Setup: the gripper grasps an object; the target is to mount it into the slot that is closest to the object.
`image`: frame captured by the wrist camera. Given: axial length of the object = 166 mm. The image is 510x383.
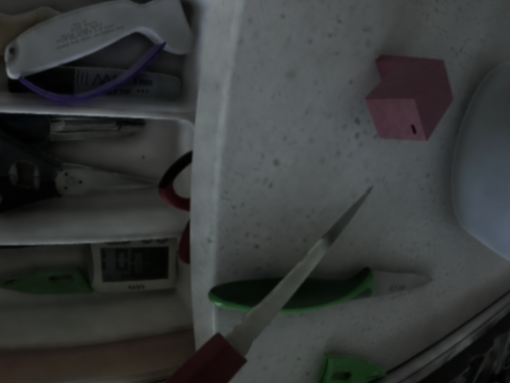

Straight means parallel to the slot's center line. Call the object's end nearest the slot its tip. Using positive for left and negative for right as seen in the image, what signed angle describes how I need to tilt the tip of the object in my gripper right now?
3°

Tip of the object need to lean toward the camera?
No

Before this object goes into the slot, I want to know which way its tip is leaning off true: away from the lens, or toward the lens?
Toward the lens

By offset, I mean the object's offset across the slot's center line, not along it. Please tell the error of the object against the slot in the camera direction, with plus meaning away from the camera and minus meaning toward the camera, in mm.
+4.5 mm

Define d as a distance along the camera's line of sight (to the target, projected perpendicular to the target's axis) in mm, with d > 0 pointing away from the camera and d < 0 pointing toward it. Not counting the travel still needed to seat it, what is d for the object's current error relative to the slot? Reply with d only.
4.5
